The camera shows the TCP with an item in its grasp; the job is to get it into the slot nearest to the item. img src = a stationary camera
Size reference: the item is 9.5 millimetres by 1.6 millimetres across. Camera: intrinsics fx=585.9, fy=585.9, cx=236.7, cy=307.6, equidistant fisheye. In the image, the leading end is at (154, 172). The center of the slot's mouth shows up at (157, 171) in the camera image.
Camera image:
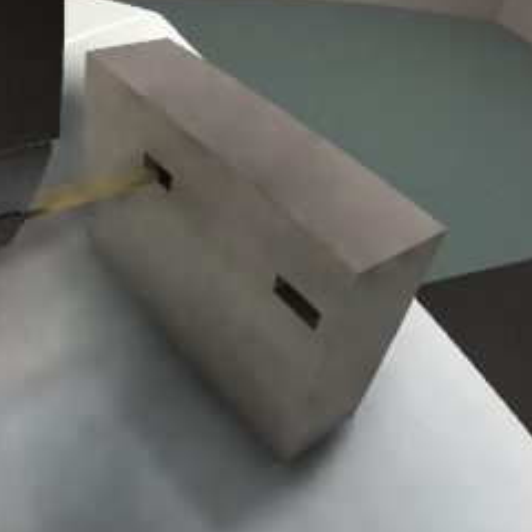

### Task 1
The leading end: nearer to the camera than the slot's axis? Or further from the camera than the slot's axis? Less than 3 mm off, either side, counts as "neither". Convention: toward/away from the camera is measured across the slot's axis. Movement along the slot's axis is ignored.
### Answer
neither
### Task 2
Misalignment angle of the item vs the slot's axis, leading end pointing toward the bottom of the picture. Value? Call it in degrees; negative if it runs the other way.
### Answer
2.0
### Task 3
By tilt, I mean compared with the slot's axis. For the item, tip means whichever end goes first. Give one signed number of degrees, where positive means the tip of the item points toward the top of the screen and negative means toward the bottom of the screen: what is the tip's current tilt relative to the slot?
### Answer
-2.0
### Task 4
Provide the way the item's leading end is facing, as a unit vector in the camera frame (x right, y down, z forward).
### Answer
[0.78, -0.33, 0.54]
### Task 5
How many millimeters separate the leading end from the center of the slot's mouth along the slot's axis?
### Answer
1.0 mm
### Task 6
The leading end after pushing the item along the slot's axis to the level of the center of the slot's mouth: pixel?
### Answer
(157, 171)
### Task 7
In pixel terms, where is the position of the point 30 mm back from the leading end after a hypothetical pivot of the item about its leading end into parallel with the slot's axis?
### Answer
(41, 207)
